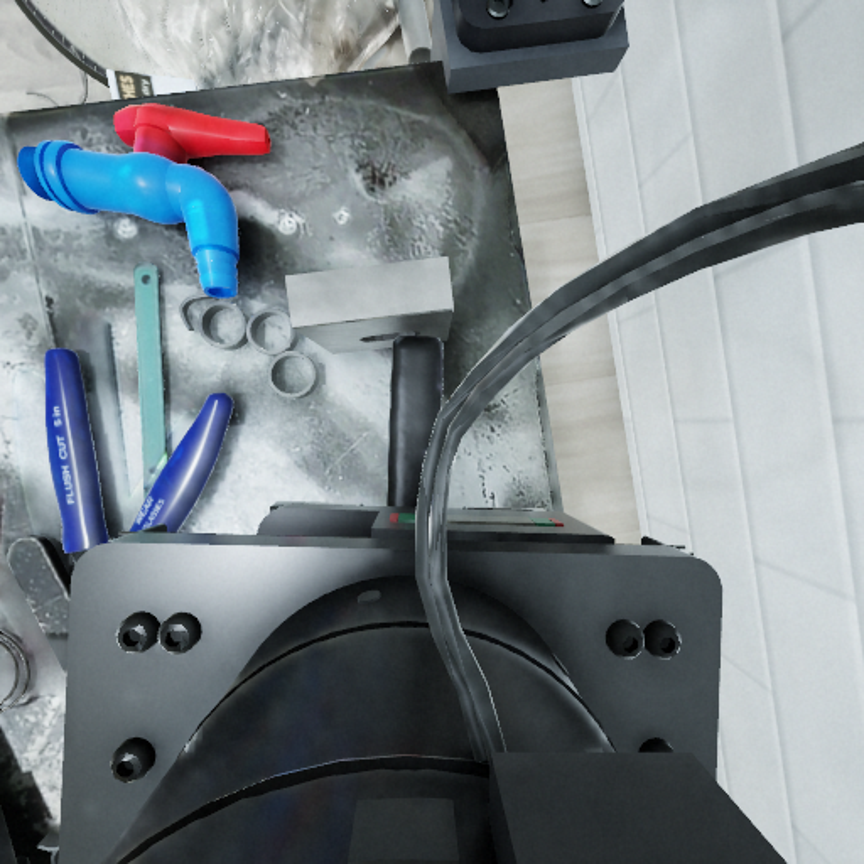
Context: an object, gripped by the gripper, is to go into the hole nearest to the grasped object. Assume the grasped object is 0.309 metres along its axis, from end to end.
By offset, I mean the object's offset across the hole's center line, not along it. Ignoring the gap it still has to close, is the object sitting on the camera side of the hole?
Yes
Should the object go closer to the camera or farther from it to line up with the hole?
Farther
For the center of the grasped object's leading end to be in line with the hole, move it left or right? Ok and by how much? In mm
Left, 11.5 mm
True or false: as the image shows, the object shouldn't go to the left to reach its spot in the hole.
False
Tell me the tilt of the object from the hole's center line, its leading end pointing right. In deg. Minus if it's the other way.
9
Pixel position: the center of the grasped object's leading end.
(418, 336)
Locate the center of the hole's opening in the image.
(390, 336)
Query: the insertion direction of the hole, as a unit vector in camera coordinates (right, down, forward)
[-0.12, -0.99, -0.04]
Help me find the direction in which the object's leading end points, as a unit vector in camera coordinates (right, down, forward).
[0.04, -1.00, -0.03]
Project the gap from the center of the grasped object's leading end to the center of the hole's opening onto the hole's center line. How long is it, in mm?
3.5 mm
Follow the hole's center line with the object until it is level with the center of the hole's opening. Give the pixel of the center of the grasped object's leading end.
(417, 327)
